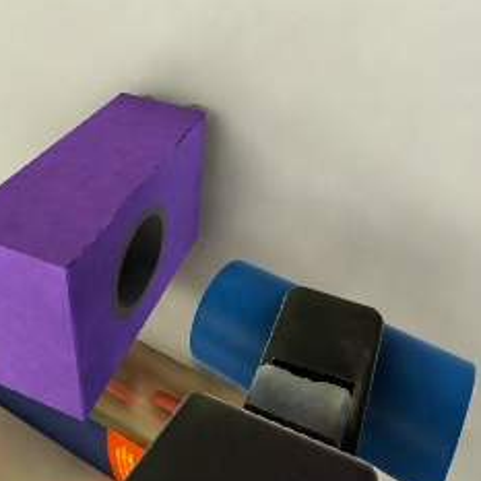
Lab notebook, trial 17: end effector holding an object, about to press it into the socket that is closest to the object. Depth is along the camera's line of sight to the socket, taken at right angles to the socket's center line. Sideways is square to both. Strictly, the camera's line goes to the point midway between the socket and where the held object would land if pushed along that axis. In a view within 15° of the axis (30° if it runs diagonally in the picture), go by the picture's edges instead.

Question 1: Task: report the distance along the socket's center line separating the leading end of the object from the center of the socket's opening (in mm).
32.8 mm
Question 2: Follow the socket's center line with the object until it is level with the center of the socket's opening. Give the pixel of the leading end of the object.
(113, 271)
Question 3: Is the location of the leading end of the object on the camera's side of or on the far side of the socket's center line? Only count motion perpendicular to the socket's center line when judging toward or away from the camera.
camera's side
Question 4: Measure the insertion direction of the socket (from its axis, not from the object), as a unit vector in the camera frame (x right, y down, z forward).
[-0.93, -0.23, 0.28]
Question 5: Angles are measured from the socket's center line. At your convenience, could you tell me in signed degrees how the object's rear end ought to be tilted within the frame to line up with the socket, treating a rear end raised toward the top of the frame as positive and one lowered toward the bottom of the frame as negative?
+7°
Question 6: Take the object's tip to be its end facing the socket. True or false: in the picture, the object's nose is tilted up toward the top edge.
True
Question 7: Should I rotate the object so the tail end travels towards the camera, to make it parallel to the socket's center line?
no
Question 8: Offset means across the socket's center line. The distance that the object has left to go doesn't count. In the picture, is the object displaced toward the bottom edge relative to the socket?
Yes
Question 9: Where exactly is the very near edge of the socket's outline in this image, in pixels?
(125, 254)
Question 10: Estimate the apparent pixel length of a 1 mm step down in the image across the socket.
3.1
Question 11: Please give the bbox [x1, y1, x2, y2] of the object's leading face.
[187, 257, 246, 360]
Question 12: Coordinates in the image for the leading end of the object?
(219, 308)
